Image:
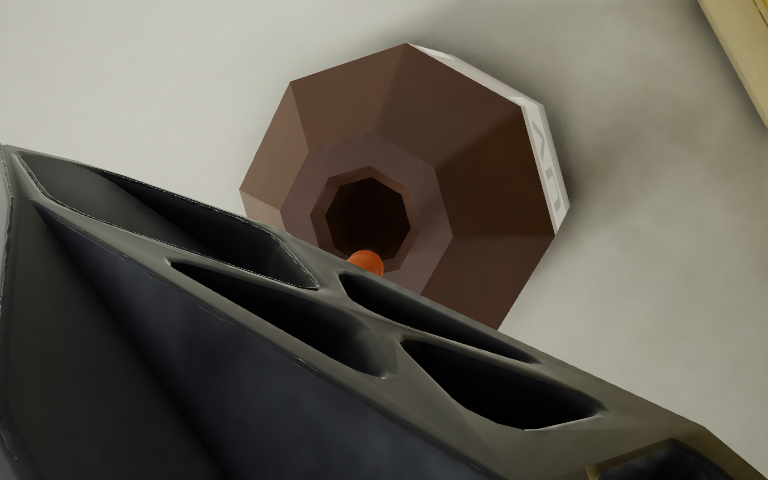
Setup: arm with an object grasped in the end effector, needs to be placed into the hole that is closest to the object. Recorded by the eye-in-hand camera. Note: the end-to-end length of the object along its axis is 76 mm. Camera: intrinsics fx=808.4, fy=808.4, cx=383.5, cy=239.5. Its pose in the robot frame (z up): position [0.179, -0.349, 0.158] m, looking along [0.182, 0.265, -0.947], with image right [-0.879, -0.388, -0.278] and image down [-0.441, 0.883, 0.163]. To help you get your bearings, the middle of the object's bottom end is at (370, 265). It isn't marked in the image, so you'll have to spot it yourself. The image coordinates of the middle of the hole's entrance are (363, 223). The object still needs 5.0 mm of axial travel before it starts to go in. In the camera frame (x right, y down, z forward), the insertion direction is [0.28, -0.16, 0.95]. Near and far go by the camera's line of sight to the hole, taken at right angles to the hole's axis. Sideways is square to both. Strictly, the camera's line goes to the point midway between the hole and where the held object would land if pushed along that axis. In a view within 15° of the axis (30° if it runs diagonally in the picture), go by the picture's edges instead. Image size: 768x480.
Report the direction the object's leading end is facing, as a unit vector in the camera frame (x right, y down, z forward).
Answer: [0.28, -0.16, 0.95]
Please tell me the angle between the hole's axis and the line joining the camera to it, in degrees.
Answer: 19.5
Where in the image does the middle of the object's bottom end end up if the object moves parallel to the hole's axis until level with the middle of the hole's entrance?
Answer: (381, 257)
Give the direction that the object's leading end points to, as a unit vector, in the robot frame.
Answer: [0.00, 0.00, -1.00]
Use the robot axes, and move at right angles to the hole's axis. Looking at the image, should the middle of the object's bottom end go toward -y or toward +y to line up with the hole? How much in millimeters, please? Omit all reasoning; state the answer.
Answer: 3.1 mm -y
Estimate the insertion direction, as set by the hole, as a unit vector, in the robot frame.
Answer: [0.00, 0.00, -1.00]
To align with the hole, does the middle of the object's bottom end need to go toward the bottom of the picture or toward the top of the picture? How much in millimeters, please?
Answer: 5.1 mm up
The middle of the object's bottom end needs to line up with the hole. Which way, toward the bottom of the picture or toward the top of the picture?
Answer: Up
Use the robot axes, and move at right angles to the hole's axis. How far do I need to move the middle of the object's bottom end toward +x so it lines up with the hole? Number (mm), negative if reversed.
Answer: 4.0
